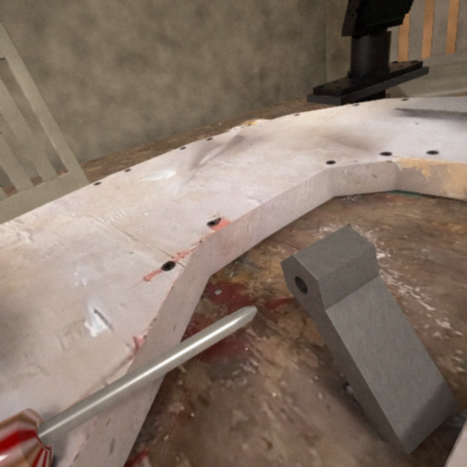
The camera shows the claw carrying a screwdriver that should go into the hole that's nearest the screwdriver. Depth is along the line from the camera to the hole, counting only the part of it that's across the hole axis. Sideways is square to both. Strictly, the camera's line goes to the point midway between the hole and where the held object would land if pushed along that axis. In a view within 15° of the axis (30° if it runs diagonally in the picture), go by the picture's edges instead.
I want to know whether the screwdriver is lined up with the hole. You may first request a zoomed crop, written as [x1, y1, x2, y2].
[190, 240, 340, 390]
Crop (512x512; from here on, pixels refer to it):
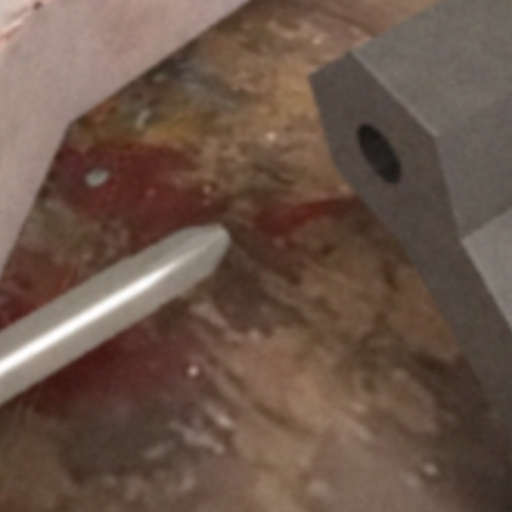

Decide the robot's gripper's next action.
Move the screwdriver 1.0 mm down in the image and 2.4 mm away from the camera. Then slide it straight in.

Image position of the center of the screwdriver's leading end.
x=226, y=233

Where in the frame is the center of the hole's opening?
x=378, y=154

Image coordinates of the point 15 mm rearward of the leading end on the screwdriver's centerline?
x=101, y=307

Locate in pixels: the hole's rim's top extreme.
x=360, y=124

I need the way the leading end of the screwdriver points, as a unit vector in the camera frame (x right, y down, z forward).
[0.85, -0.42, 0.31]

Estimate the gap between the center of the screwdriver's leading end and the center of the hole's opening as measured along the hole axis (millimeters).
20.8

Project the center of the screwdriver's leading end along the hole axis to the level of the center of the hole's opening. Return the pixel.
x=381, y=141
